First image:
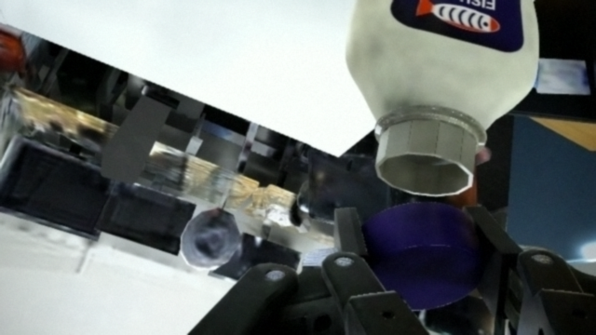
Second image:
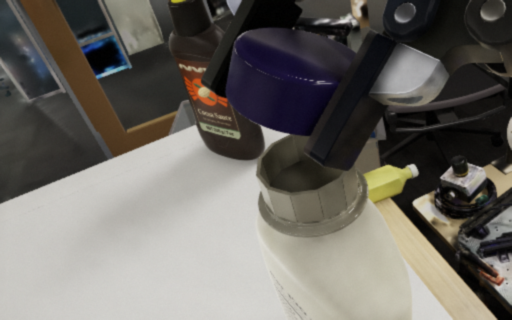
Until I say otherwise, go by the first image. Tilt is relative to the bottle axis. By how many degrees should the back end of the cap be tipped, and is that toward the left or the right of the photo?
16°, toward the left.

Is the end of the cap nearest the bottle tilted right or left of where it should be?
left

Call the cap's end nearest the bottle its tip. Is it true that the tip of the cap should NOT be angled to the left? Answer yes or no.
yes

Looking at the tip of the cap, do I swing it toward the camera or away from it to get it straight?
Toward

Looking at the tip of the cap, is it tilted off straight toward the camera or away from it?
Away
